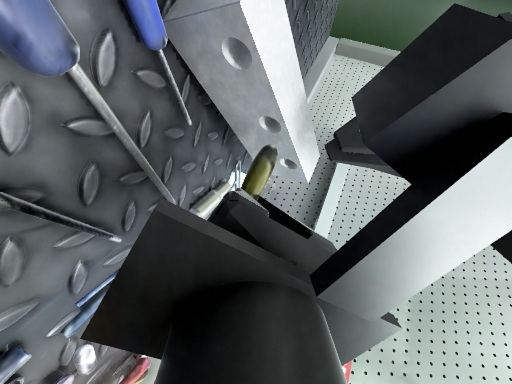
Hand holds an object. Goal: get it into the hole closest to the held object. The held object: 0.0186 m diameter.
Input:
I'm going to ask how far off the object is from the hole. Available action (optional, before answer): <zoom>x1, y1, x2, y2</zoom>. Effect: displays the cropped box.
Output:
<zoom>220, 80, 360, 220</zoom>
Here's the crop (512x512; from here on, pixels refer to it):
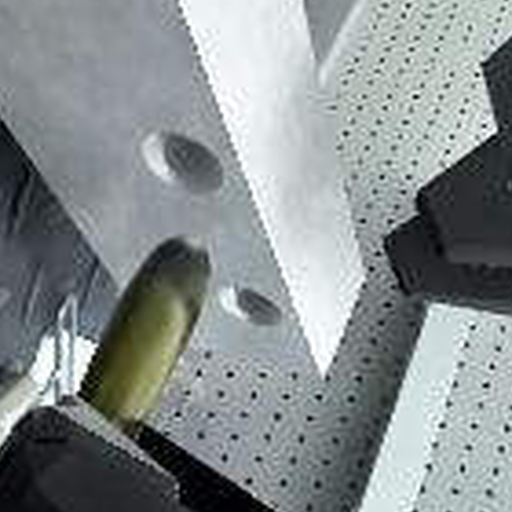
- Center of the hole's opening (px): x=182, y=164
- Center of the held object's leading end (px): x=189, y=247
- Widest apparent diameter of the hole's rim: 90 px
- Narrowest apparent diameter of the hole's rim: 50 px
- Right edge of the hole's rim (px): x=222, y=184
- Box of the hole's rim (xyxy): [141, 131, 223, 193]
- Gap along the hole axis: 9.7 mm
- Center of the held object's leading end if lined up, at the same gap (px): x=164, y=199
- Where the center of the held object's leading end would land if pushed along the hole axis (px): x=205, y=214
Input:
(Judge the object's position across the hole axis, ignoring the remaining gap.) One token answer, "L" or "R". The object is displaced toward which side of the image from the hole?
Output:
R
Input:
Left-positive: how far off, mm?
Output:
-9.8 mm
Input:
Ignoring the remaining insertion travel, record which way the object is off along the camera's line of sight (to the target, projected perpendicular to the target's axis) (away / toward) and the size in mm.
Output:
Away, 14.8 mm
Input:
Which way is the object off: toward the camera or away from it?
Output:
Away from the camera, 14.8 mm.
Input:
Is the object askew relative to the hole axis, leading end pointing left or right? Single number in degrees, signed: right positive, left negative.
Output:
-0.2
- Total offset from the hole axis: 17.7 mm
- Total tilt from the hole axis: 1.9°
